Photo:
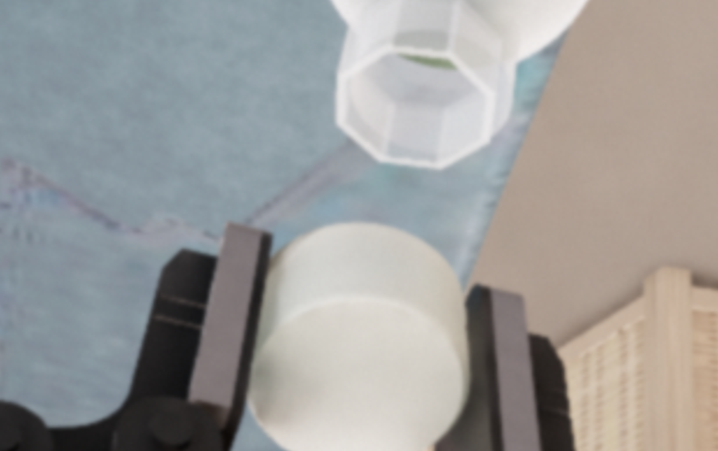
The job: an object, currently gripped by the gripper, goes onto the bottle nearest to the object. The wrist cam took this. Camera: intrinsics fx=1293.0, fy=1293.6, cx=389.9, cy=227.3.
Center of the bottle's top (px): (414, 109)
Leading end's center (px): (356, 315)
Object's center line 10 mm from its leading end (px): (357, 356)
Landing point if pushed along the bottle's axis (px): (385, 165)
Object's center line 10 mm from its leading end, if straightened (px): (346, 370)

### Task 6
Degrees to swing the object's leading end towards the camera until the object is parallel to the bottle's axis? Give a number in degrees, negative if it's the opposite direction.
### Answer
17

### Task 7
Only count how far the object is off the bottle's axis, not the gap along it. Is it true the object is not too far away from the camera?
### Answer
No
